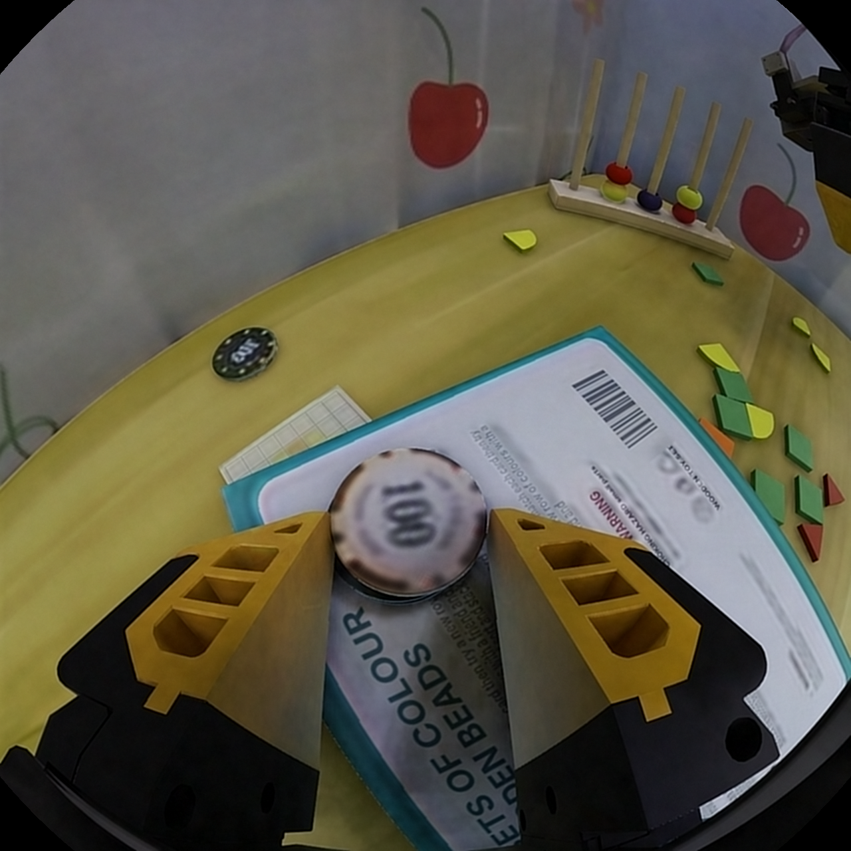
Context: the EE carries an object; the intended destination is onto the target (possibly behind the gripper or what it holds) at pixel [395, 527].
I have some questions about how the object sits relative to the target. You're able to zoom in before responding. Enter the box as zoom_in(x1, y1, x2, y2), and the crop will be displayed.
zoom_in(260, 410, 560, 710)
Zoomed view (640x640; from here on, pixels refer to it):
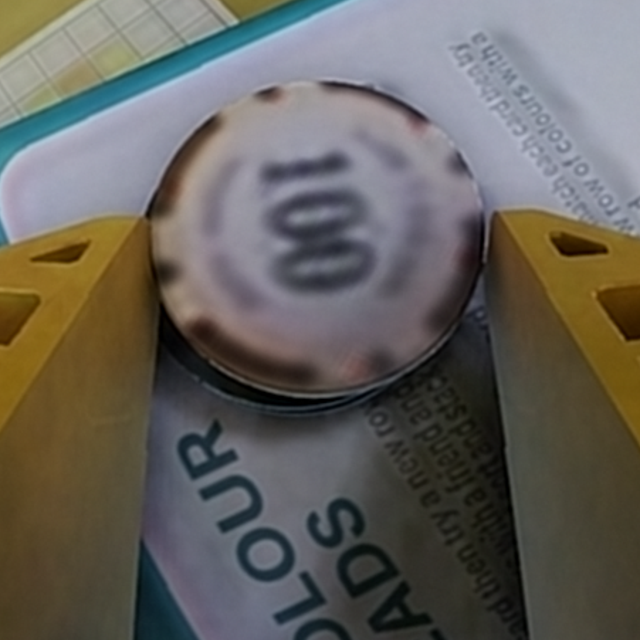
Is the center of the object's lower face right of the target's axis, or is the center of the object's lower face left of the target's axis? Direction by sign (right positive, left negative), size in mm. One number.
3.5
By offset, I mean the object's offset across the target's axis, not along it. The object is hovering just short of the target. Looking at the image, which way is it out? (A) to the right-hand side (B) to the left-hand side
A
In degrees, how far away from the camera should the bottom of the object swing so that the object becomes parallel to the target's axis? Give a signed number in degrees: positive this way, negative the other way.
1
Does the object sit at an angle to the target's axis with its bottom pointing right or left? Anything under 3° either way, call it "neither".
neither
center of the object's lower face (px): [316, 234]
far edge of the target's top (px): [272, 111]
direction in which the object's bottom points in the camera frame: [0.01, 0.56, 0.83]
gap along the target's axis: 5.0 mm
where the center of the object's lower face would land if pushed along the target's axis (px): [317, 247]
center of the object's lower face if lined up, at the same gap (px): [287, 237]
